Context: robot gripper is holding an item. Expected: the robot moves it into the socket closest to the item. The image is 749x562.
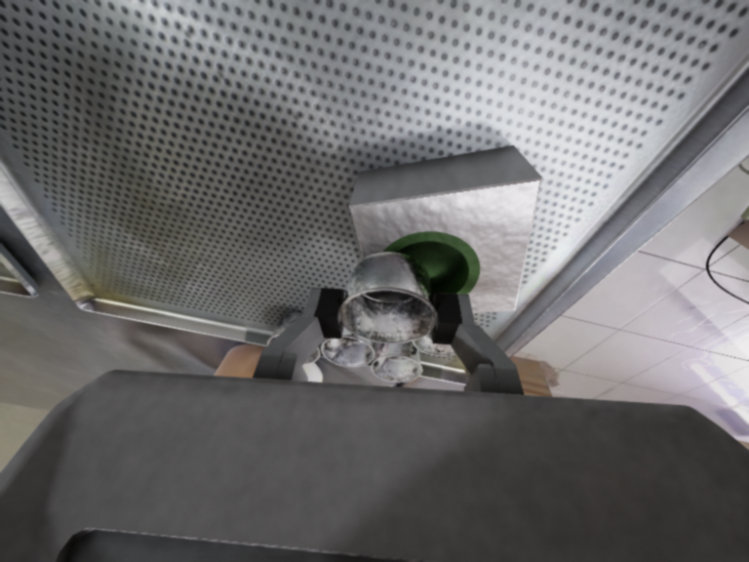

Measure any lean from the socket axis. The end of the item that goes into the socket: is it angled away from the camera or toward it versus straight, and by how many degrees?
Toward the camera, 6°
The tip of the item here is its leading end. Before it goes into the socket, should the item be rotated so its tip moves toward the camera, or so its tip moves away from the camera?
It should be rotated so its tip moves away from the camera.
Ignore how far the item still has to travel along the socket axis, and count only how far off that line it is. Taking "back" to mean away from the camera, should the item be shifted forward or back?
back
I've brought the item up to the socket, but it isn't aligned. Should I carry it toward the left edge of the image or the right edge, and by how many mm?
The right edge, 18 mm
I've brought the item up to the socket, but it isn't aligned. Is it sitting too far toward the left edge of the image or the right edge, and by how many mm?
The left edge, 18 mm
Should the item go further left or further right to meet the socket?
right
